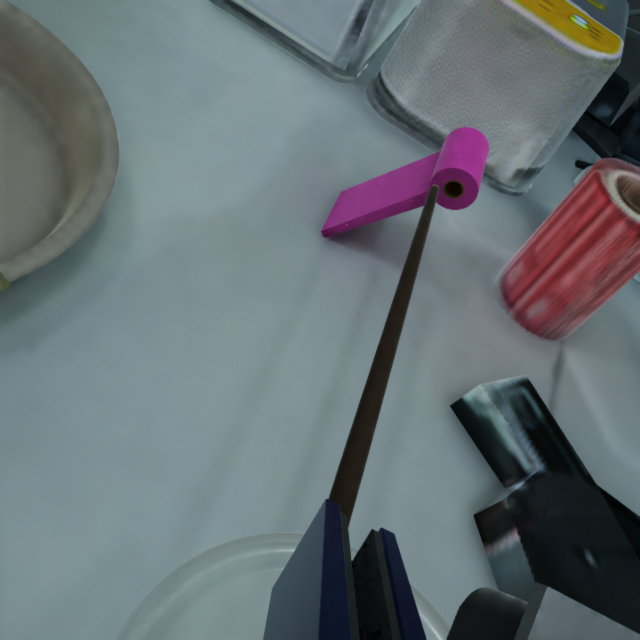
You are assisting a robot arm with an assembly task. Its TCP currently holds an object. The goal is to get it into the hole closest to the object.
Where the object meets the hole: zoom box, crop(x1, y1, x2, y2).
crop(390, 120, 490, 220)
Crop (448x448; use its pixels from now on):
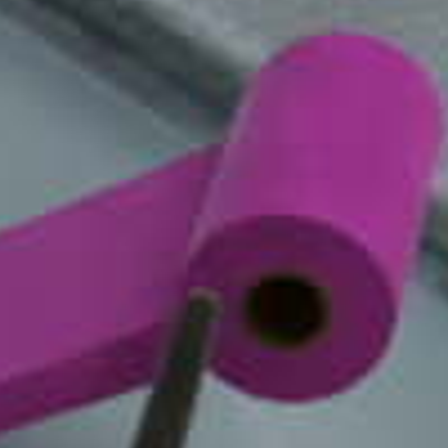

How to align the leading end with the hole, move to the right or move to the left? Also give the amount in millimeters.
7.8 mm right

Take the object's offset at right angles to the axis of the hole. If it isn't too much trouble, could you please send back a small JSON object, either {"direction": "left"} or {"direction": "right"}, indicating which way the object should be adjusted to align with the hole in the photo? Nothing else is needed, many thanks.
{"direction": "right"}

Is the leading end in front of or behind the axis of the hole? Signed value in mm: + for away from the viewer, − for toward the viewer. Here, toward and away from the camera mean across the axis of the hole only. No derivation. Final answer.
-5.1

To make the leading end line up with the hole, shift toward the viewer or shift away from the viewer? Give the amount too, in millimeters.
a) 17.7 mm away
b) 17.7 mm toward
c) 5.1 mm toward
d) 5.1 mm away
d
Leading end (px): (201, 303)
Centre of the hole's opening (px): (284, 310)
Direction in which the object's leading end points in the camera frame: [0.26, -0.64, 0.72]
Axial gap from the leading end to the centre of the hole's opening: 11.2 mm
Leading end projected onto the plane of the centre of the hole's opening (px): (221, 244)
